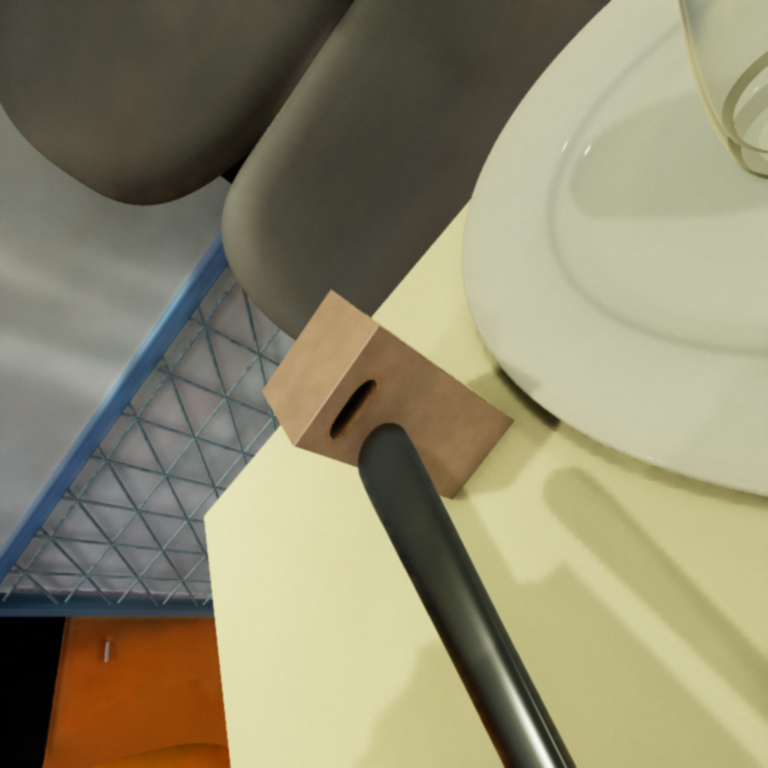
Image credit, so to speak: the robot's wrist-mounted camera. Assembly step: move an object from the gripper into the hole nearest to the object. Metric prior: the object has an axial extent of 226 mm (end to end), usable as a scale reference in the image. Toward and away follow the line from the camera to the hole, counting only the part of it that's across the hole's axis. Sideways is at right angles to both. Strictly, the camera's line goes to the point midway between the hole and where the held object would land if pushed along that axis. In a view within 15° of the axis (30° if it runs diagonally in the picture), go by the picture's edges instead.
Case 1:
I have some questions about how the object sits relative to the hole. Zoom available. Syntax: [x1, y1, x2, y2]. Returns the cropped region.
[300, 350, 650, 700]
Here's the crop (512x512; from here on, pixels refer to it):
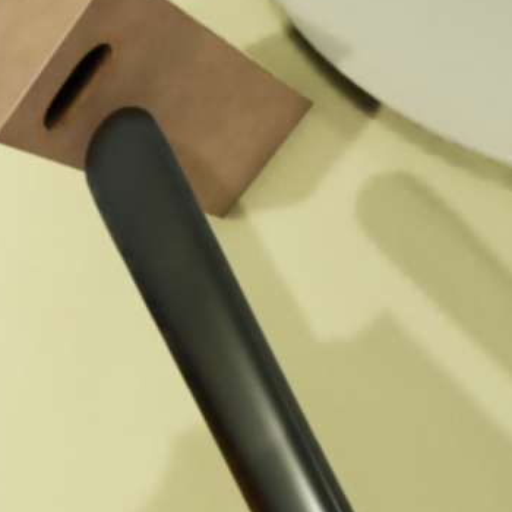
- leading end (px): (104, 121)
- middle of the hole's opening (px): (78, 87)
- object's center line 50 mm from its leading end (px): (209, 323)
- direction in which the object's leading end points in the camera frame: [-0.35, -0.53, 0.77]
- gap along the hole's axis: 12 mm
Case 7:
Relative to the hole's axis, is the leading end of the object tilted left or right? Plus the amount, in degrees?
right, 9°
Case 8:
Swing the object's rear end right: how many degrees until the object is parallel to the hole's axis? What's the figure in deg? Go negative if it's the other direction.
9
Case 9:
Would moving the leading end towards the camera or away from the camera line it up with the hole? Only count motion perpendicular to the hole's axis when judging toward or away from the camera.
towards
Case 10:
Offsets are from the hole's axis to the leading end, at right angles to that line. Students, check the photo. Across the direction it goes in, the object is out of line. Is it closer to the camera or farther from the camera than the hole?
Farther
